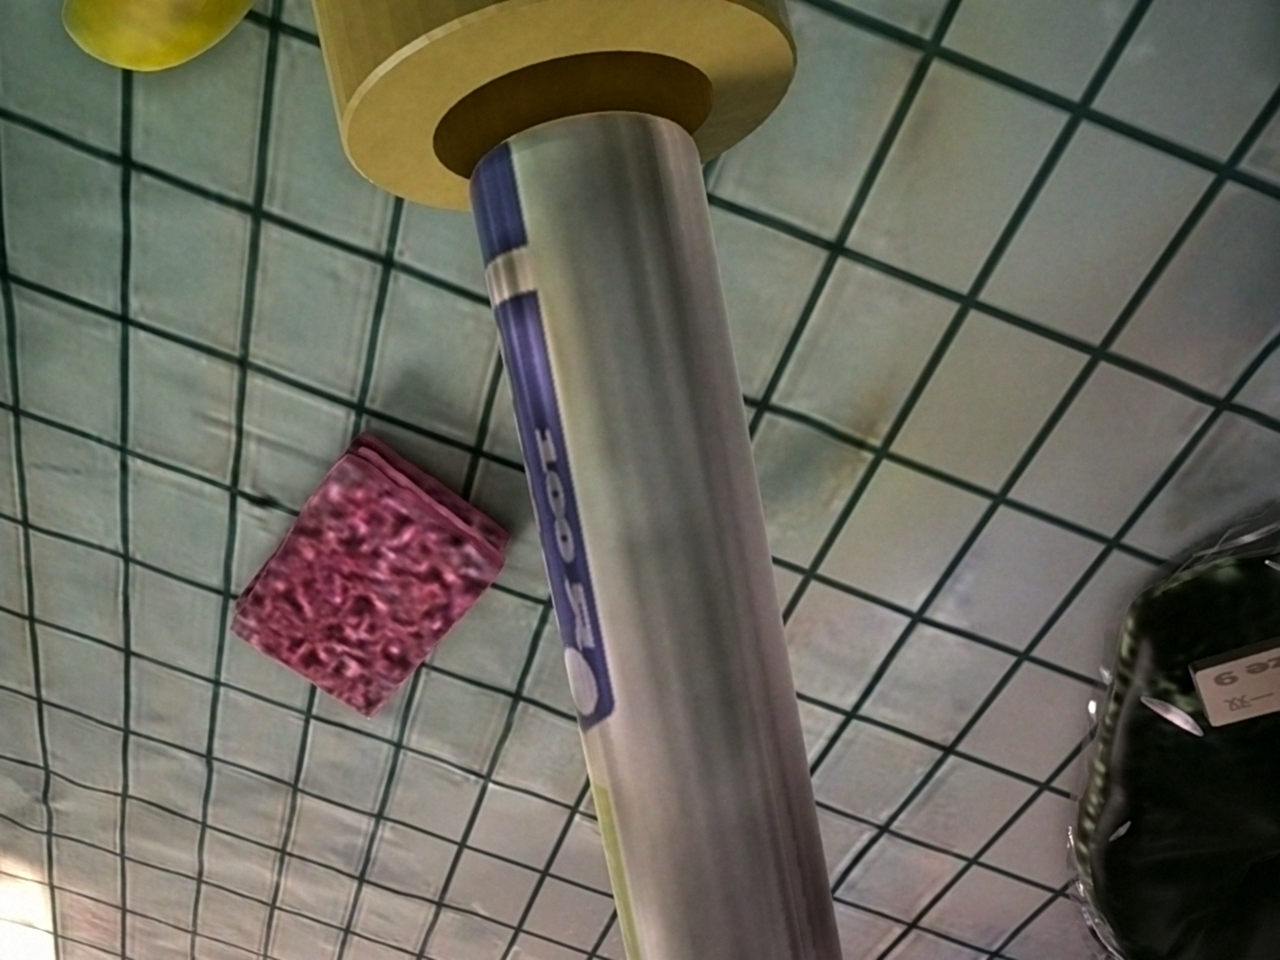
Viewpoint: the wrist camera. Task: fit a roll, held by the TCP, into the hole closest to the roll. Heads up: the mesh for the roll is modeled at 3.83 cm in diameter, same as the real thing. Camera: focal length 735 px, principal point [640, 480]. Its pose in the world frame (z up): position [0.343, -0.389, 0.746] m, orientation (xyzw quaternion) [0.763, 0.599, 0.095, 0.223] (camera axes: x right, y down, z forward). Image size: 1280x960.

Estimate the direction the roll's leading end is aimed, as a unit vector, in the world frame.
[-0.93, 0.01, -0.37]
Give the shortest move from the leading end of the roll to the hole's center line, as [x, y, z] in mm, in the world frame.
[-3.4, 2.1, 8.4]
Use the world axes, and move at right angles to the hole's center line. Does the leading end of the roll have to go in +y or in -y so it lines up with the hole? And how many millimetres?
+y, 2.1 mm
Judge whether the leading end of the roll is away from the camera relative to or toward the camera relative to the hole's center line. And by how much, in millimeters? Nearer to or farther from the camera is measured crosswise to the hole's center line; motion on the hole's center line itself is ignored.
away, 9.3 mm
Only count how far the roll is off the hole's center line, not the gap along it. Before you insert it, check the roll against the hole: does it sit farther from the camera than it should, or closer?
Farther
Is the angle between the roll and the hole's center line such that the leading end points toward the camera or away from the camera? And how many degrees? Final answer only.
toward, 0.8°
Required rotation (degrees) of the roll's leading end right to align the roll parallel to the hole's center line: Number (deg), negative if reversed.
-0.5
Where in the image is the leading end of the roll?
[580, 157]
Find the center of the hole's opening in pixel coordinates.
[575, 131]
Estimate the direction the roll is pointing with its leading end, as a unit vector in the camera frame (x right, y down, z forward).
[-0.19, -0.98, -0.06]
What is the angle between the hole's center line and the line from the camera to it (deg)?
66.9°
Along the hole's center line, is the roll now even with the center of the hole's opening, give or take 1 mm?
yes
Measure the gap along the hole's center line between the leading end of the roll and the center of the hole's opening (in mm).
0.4 mm
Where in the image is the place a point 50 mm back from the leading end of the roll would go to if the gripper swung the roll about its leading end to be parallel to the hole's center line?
[640, 453]
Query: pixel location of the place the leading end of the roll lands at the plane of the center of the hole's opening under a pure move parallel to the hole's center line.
[579, 155]
